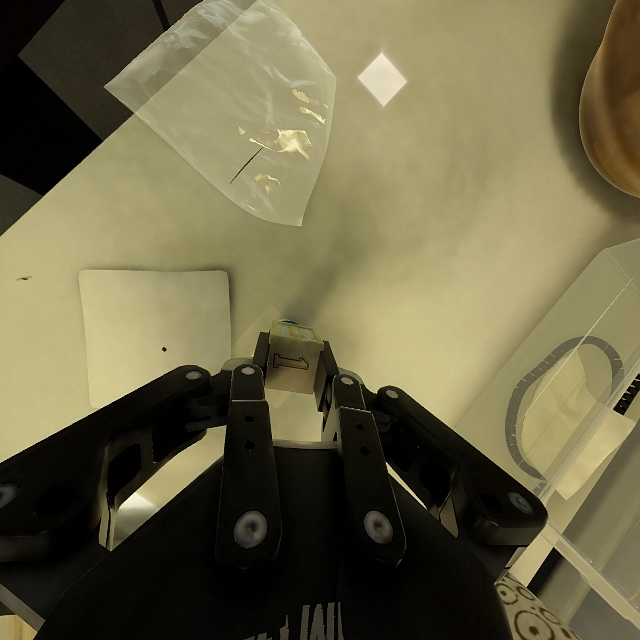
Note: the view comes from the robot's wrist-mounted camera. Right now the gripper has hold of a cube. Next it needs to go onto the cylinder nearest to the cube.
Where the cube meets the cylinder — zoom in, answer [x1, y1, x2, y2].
[240, 290, 340, 390]
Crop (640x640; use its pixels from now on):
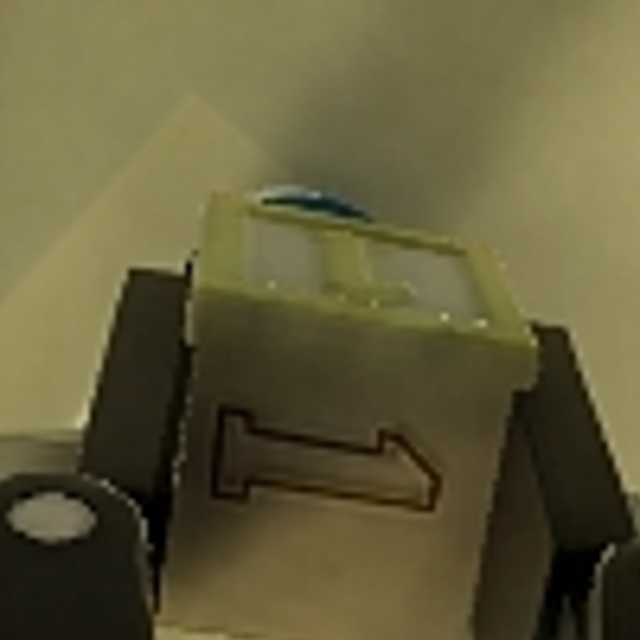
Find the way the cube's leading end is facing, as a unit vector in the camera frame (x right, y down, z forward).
[-0.15, -0.24, 0.96]
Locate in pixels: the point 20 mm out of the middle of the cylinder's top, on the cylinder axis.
(304, 333)
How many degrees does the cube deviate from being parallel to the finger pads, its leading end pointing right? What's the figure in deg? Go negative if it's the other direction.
0
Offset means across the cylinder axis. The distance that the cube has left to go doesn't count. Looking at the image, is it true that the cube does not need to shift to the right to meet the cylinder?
Yes
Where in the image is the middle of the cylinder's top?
(297, 315)
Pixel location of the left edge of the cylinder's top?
(172, 317)
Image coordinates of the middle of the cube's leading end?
(325, 359)
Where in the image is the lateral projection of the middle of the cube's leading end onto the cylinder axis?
(307, 341)
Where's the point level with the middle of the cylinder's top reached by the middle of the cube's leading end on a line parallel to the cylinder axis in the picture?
(313, 331)
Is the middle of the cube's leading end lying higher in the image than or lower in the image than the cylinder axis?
lower
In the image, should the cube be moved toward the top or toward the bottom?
Top
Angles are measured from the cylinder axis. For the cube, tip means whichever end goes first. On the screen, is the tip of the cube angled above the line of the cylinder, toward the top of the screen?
Yes
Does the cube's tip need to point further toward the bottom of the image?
Yes
